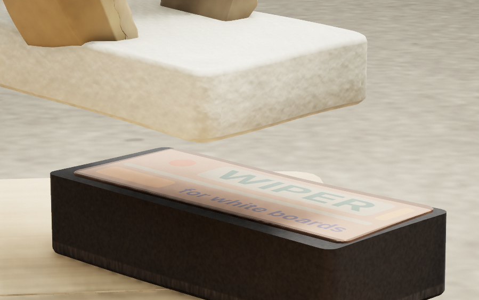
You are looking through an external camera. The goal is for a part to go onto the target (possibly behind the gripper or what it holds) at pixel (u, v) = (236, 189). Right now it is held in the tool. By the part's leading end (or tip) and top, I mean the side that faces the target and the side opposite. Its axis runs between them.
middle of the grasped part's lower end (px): (151, 85)
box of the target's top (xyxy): [51, 149, 431, 239]
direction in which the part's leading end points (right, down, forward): [-0.03, 0.96, 0.29]
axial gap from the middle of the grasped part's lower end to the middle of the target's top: 38.2 mm
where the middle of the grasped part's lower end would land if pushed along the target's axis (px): (152, 205)
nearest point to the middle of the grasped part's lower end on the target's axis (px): (236, 73)
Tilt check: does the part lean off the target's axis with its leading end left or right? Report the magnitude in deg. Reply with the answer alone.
left, 1°
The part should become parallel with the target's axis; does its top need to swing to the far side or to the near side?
far side
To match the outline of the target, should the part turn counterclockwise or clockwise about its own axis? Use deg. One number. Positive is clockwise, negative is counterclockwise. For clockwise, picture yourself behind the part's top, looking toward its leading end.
2
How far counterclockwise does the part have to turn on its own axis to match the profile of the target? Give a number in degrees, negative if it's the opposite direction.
-2
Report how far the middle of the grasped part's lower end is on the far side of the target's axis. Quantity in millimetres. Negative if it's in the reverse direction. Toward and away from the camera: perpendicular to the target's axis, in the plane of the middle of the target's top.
-19.3
